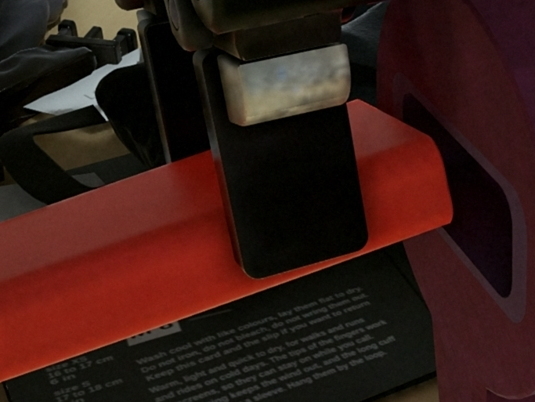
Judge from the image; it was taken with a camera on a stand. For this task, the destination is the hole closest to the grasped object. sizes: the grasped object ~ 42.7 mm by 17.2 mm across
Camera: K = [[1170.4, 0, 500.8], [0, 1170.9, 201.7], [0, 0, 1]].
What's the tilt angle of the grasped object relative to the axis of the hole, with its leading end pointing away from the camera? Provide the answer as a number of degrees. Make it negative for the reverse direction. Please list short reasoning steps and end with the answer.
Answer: If it were straight, the grasped object would be seen about 72° from end-on
It's seen about 72° from end-on
Its tail end leans 72 - 72 = 0°
Answer: 0

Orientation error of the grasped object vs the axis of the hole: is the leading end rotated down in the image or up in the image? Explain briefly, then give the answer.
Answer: Leading end at [402, 157]
50 mm back along its center line: [145, 244]
If it were straight, that would be at [137, 217]
The difference has a component of 28.2 px down in the image
At about 5.71 px/mm, that's 28.2 / 5.71 = 4.9 mm
Its tail end leans asin(4.9 / 50) = 6° that way, so its leading end points up in the image
Answer: Up

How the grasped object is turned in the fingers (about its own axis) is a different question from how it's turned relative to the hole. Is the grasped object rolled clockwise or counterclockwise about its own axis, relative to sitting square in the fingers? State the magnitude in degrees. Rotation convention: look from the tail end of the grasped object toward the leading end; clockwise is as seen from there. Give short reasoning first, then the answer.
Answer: Across its leading end, its midline runs from [393, 114] to [412, 198]
Square in the fingers, that would run from [392, 114] to [412, 198]
So it's rolled about 1° clockwise
Answer: 1 degree clockwise

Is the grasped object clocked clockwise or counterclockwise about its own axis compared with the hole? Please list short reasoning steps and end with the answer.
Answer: Across its leading end, its midline runs from [393, 114] to [412, 198]
Matched to the hole, that would run from [397, 118] to [408, 194]
So it's rolled about 13° counterclockwise
Answer: Counterclockwise

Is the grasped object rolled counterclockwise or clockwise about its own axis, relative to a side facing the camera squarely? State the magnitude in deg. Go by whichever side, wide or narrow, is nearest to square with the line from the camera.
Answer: 19 degrees clockwise

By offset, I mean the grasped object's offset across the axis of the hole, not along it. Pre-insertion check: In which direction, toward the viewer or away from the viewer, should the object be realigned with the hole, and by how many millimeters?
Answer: Toward the viewer, 14.5 mm

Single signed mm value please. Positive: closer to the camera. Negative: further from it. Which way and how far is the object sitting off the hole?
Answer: -14.5

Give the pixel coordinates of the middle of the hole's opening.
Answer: [453, 189]

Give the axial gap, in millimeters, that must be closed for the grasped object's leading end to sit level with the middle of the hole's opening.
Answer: 3.2 mm

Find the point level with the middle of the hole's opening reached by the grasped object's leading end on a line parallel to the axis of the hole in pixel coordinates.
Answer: [418, 153]
